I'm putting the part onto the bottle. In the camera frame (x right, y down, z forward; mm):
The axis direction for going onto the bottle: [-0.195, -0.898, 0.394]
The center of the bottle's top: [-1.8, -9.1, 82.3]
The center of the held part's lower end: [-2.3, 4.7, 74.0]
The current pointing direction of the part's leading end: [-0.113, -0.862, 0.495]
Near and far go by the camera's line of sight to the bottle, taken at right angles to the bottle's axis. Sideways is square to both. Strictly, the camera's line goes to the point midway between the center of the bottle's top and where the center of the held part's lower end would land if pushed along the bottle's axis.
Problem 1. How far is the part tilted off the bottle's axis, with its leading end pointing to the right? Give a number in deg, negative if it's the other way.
4
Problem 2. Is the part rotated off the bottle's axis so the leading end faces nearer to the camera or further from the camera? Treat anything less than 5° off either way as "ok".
Further
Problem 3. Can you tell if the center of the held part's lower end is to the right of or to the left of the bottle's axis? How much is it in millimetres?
Left, 3.4 mm
